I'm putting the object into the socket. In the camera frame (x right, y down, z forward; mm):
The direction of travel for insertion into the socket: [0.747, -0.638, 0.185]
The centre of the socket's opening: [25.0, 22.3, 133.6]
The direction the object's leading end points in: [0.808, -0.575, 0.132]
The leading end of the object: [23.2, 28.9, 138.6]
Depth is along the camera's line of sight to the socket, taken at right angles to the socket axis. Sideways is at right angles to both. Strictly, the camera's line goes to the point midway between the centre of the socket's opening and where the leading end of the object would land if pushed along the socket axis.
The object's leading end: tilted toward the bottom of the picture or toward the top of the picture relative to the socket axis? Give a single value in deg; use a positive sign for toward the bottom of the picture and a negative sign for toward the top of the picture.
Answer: +6
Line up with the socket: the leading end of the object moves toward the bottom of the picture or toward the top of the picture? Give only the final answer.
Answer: up
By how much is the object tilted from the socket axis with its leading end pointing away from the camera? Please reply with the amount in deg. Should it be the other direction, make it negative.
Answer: -2
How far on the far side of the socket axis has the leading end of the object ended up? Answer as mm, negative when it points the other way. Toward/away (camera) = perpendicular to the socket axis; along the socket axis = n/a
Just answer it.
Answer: +6.7
